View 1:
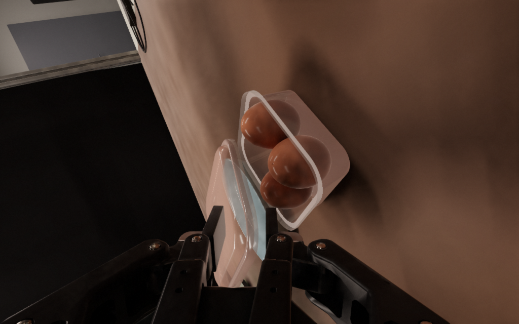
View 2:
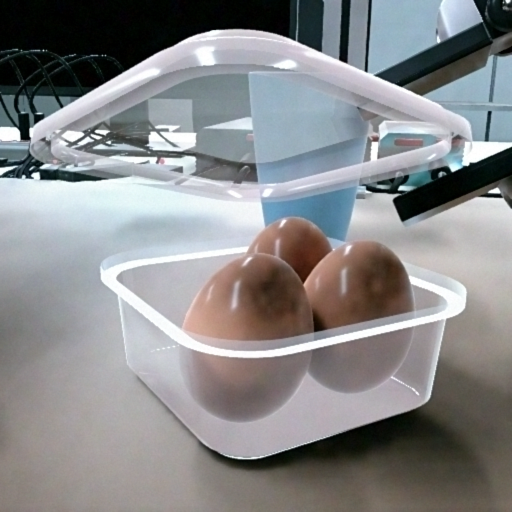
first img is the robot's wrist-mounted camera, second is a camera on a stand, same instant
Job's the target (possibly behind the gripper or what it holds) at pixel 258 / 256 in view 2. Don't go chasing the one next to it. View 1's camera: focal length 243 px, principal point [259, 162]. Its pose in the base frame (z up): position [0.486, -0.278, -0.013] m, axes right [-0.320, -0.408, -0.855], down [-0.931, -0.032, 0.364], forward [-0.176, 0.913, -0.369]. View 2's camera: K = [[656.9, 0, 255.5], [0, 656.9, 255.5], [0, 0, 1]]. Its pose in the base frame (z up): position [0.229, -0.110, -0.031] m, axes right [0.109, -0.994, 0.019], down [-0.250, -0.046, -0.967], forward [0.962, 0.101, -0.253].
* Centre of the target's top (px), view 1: [262, 195]
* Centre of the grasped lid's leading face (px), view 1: [231, 214]
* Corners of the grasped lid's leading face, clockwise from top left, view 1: [232, 127], [264, 242], [230, 302], [214, 200]
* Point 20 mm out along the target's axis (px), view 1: [242, 205]
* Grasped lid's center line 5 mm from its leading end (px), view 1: [225, 214]
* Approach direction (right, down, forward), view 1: [0.86, -0.36, 0.37]
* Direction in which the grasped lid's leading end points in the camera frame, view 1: [0.93, 0.02, 0.36]
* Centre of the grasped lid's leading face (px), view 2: [247, 155]
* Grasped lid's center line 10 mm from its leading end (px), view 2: [248, 122]
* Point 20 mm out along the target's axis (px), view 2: [259, 190]
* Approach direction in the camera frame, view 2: [-0.02, 0.97, 0.25]
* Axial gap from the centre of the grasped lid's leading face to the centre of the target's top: 31 mm
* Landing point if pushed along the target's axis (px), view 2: [246, 258]
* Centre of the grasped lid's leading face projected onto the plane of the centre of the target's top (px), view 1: [262, 198]
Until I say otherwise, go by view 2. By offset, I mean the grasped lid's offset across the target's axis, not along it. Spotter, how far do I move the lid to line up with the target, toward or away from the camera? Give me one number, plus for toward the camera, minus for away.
-3 mm
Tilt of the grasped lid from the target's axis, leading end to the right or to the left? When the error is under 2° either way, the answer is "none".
none
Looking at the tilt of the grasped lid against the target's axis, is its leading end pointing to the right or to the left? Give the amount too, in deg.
0°
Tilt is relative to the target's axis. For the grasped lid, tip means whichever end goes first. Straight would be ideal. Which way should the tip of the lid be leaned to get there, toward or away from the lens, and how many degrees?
Away from the lens, 22°
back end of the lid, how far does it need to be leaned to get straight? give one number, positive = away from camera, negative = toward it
-22°
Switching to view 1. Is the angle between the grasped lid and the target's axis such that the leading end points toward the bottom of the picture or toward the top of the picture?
Down
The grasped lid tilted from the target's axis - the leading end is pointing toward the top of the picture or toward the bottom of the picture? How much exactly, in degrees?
22° down
